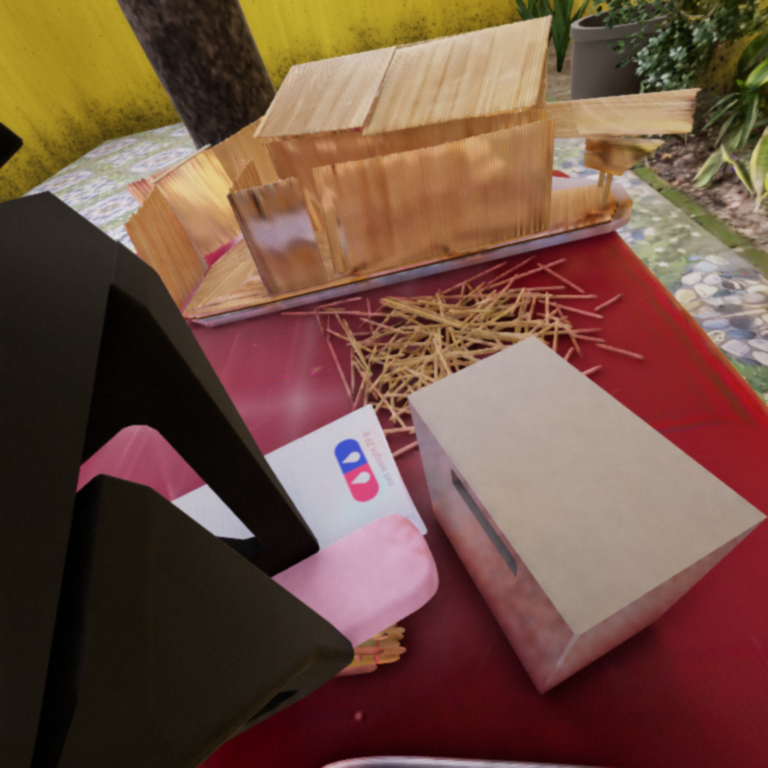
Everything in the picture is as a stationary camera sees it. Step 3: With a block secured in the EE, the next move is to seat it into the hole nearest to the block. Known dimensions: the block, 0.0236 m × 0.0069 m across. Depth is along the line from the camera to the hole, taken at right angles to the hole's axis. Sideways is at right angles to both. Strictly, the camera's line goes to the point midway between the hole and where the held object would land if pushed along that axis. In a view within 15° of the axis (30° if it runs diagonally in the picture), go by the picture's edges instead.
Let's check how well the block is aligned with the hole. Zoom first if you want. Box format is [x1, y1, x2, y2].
[240, 340, 600, 700]
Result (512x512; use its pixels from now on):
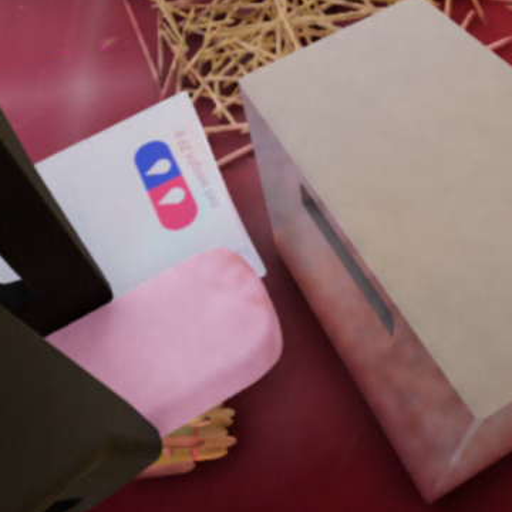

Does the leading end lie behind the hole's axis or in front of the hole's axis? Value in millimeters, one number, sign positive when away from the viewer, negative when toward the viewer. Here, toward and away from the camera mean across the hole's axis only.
14.5

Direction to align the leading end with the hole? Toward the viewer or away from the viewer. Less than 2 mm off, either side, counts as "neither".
Toward

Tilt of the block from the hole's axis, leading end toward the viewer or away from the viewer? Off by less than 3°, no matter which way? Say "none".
none

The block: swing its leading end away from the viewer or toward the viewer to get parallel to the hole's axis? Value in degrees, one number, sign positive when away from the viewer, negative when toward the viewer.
1

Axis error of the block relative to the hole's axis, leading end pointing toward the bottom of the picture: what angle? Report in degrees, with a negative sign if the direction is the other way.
-1

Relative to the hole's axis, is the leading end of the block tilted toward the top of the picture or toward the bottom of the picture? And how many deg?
1° up

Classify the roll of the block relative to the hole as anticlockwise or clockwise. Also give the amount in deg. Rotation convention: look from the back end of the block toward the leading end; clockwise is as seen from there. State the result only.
14° anticlockwise

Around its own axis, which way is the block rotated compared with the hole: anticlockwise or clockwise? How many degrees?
14° anticlockwise

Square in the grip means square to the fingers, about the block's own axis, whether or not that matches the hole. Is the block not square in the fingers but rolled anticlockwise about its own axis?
Yes
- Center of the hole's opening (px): [342, 253]
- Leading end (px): [264, 288]
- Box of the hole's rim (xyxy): [298, 178, 394, 338]
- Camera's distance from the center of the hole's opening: 9.4 cm
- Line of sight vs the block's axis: 87°
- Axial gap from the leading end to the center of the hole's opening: 11.9 mm
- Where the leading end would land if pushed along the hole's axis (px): [323, 255]
